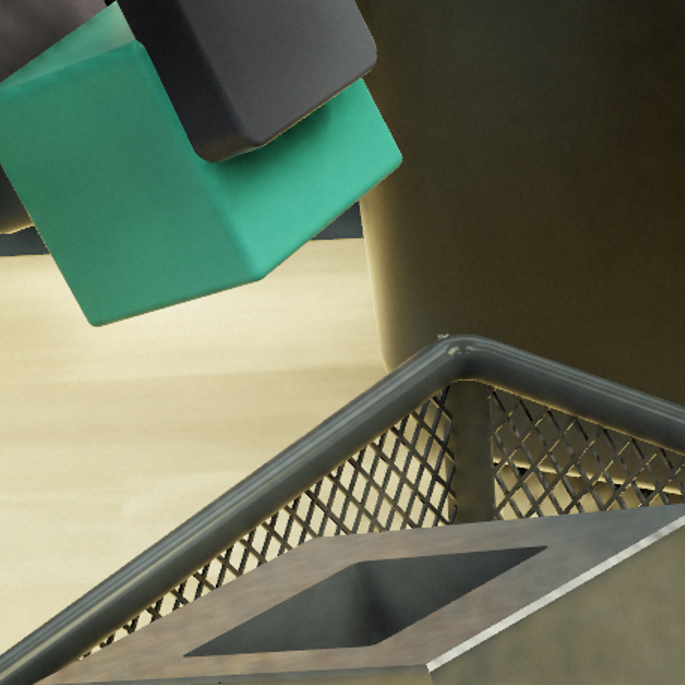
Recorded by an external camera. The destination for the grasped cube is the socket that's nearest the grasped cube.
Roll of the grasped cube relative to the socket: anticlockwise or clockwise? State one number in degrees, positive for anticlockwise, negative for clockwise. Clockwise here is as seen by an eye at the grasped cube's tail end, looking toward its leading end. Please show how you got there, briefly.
Across its leading end, its midline runs from (172, 309) to (321, 188)
Matched to the socket, that would run from (170, 309) to (323, 187)
So it's rolled about 1° anticlockwise
Answer: +1
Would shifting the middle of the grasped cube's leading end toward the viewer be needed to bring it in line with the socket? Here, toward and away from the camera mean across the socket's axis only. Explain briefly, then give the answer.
Leading end at (248, 247), socket at (364, 601)
Gap along the axis ≈ 35.7 mm
Pushed straight in, it lands at (353, 587)
Its miss has a component of 16.6 px away from the viewer
Scale that way ≈ 2.17 px/mm
Offset = 16.6 / 2.17 = 7.6 mm
Answer: yes
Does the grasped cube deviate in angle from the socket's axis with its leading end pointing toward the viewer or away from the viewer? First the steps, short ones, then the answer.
If it were straight, the grasped cube would be seen about 83° from end-on
It's seen about 79° from end-on
Its tail end leans 83 - 79 = 4° toward the viewer, so its leading end points away from the viewer
Answer: away
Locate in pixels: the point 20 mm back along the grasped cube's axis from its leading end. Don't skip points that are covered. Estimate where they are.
(152, 68)
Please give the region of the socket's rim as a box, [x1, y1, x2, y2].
[177, 545, 553, 657]
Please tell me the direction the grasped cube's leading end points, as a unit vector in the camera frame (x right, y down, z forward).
[0.47, 0.84, 0.27]
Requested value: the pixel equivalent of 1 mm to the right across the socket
10.2
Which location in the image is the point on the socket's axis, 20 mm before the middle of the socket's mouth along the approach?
(305, 408)
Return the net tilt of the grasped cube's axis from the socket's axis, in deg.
12 degrees
